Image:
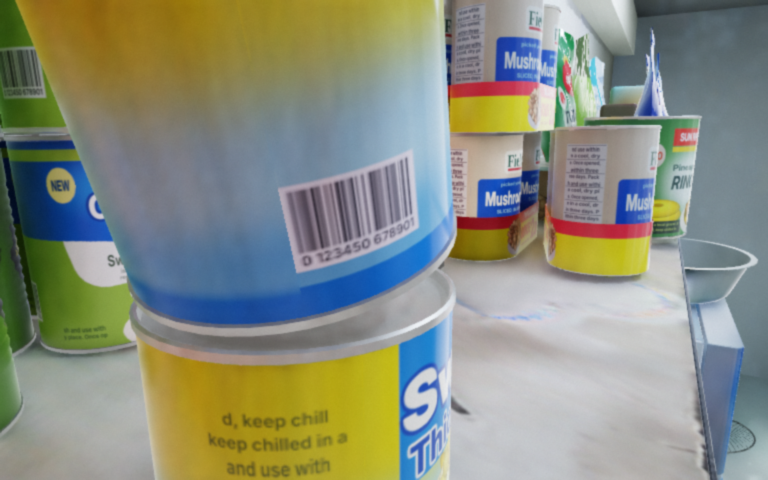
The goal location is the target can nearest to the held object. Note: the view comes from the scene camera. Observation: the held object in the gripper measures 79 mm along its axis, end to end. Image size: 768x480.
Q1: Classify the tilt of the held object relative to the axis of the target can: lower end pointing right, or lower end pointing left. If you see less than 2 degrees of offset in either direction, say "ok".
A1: right
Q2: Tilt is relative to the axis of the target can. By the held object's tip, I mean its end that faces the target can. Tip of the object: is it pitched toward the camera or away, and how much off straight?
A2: Away, 13.3°
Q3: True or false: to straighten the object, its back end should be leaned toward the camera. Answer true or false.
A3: false
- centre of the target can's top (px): (300, 284)
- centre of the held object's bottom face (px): (298, 237)
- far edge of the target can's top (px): (298, 247)
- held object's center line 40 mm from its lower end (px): (261, 61)
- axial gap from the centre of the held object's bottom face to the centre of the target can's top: 11.9 mm
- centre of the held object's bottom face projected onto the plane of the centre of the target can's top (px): (301, 284)
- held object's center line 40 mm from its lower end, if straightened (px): (288, 59)
